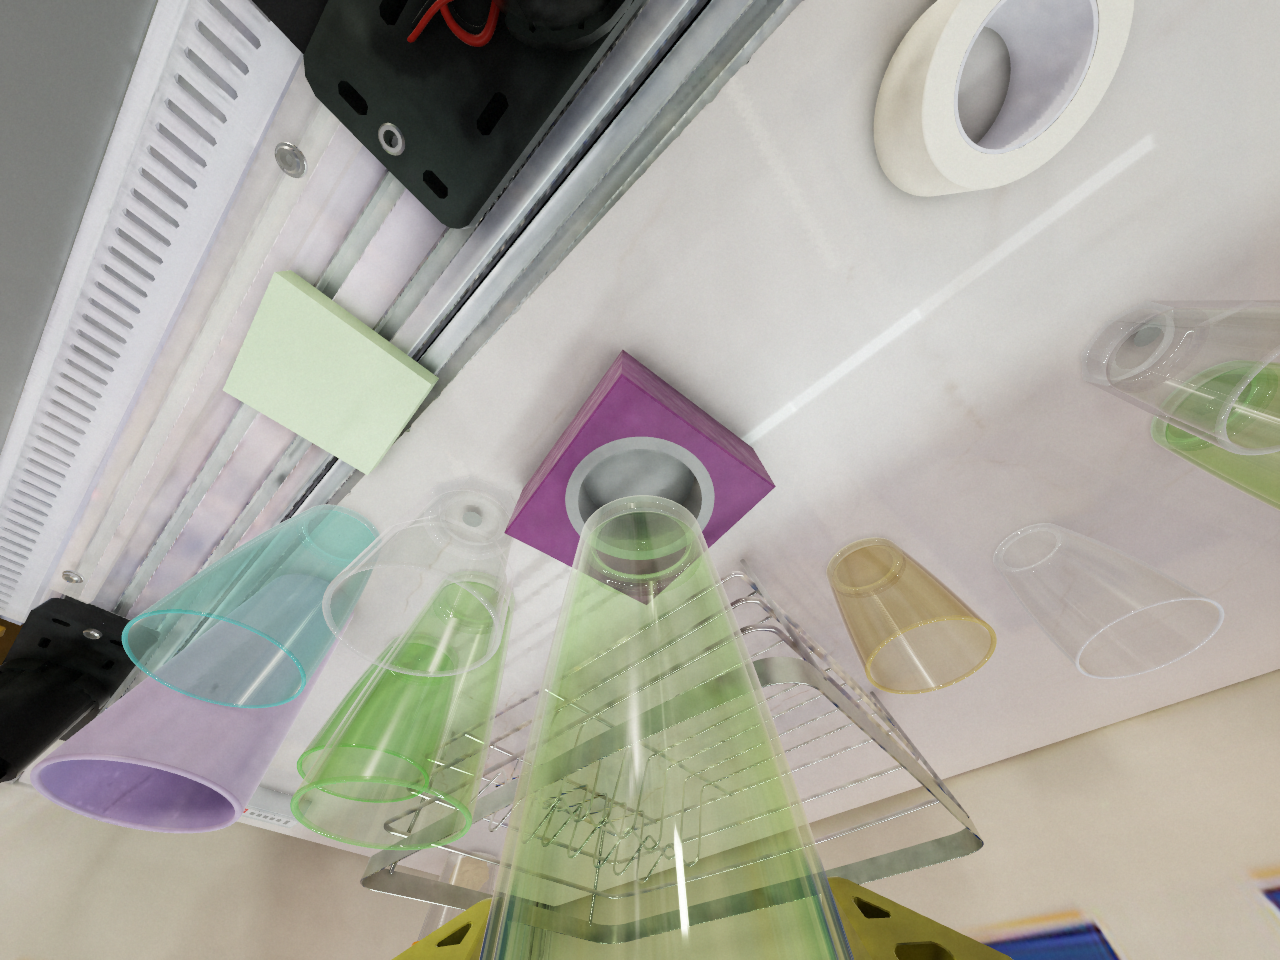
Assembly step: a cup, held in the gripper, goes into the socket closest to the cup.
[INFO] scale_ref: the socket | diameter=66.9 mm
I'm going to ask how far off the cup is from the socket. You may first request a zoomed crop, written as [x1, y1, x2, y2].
[300, 300, 960, 960]
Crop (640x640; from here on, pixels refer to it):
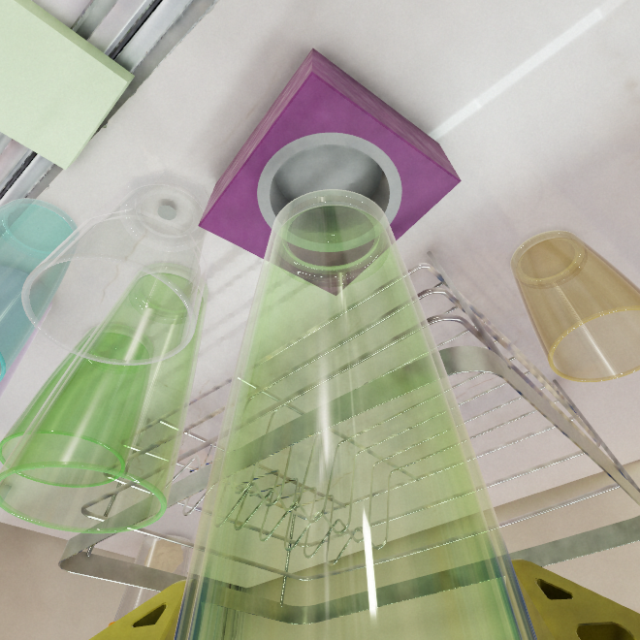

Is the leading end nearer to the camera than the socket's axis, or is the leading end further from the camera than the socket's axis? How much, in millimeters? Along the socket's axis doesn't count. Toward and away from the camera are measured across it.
Further, 6.1 mm

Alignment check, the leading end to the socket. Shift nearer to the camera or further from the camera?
Nearer

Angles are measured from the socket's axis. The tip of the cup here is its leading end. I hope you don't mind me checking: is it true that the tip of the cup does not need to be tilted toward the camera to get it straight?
Yes

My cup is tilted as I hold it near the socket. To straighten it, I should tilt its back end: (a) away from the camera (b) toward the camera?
b

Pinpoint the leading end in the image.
[330, 233]

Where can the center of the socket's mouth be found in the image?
[329, 198]

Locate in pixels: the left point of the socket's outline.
[270, 200]

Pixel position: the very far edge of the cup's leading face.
[332, 271]

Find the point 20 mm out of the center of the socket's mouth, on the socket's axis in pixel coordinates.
[330, 220]

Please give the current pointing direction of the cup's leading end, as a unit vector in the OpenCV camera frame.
[-0.04, -0.60, 0.80]

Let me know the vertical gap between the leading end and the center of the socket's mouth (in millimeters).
23.1 mm

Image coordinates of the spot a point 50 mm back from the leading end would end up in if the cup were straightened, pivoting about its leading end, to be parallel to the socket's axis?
[334, 313]

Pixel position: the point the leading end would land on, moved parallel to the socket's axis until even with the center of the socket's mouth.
[329, 206]

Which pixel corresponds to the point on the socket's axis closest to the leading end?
[331, 224]
